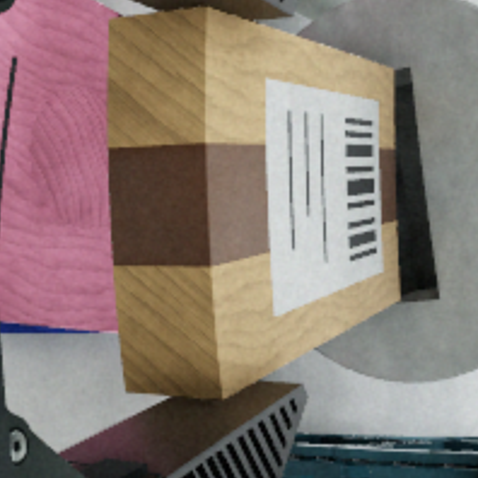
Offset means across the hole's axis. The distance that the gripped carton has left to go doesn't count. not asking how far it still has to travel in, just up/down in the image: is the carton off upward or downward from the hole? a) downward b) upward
b

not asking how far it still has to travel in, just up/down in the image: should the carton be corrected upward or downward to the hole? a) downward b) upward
a

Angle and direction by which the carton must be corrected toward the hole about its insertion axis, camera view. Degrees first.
6° counterclockwise

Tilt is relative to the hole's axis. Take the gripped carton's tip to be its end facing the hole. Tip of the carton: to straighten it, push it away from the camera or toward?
Toward

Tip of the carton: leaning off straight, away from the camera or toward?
Away

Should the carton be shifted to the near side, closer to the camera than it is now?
Yes

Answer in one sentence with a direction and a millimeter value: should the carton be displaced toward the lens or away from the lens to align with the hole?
It should be displaced 9.7 mm toward the lens.

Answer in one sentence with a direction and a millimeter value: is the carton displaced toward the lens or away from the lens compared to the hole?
It is displaced 9.7 mm away from the lens.
